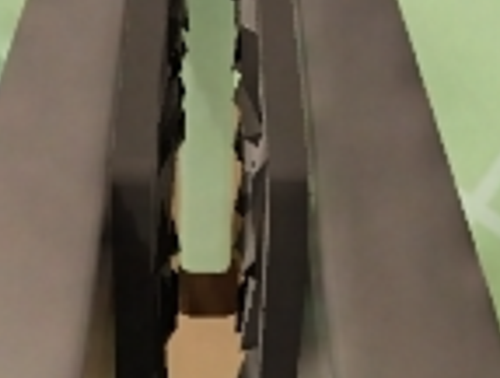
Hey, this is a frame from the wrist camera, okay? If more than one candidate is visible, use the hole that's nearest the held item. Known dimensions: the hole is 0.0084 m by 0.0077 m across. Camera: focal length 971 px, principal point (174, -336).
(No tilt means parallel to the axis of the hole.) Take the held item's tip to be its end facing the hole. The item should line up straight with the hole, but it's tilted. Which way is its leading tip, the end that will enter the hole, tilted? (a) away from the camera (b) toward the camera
b
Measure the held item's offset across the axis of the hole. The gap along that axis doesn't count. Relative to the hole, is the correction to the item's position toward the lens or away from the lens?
Toward the lens
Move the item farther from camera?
No
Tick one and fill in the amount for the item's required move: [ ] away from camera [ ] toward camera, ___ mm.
Toward camera, 3 mm
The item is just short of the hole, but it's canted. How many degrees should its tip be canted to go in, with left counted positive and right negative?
-5°
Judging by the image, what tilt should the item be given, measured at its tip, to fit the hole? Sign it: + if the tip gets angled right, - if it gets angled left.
5°
